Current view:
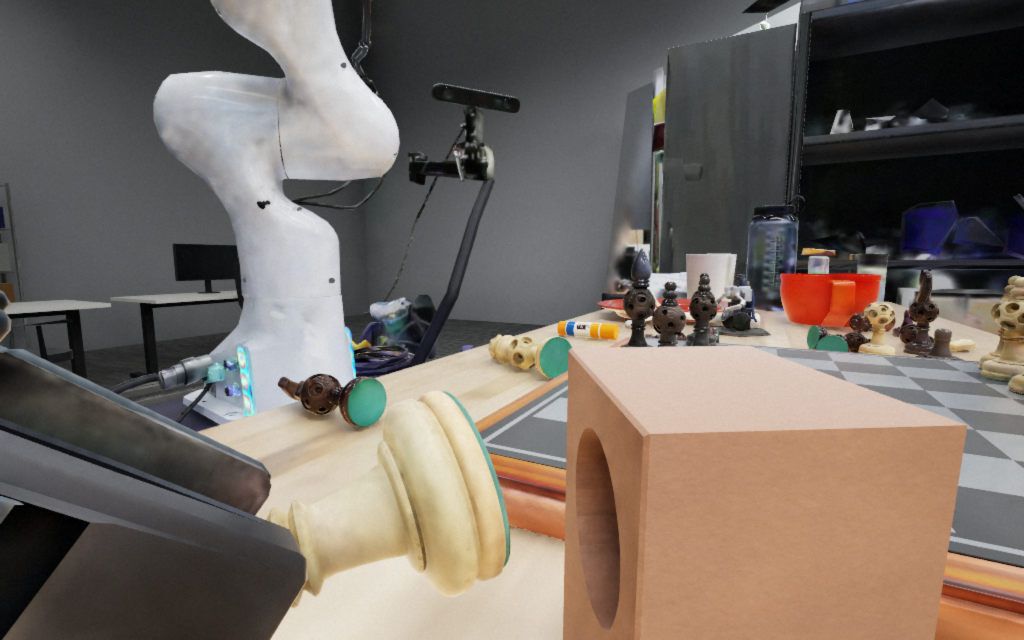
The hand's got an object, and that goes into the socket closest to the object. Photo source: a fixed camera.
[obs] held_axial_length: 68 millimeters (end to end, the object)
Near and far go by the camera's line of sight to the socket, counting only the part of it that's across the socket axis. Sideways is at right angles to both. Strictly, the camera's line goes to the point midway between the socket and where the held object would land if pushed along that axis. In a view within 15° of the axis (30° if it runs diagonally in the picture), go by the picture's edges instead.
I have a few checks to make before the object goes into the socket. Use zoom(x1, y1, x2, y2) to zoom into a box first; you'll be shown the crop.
zoom(270, 130, 780, 640)
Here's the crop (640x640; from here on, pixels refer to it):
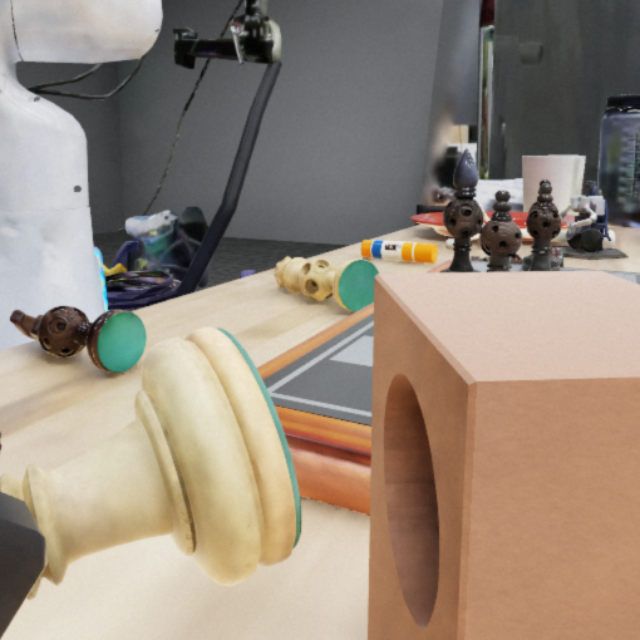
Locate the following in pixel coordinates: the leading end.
[252, 435]
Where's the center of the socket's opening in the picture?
[405, 491]
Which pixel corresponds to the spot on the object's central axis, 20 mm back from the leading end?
[87, 503]
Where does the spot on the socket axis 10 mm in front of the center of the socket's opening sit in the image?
[328, 494]
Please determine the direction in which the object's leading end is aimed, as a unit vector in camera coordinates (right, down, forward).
[0.87, -0.23, 0.44]
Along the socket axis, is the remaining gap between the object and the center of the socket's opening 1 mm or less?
no
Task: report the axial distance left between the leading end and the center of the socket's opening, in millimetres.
19.7 mm
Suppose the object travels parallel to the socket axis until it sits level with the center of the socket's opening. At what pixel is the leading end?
[406, 429]
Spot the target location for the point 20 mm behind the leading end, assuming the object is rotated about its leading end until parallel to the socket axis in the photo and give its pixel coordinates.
[88, 440]
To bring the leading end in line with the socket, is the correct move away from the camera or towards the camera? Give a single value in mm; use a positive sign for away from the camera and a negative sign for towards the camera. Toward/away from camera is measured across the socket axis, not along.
+3.7
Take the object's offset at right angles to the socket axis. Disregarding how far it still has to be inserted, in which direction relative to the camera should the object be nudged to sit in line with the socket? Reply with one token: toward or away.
away
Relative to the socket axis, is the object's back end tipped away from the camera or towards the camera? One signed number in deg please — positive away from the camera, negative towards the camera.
-16.7
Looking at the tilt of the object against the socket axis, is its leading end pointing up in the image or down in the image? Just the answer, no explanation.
up
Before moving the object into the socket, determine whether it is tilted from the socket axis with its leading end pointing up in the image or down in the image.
up
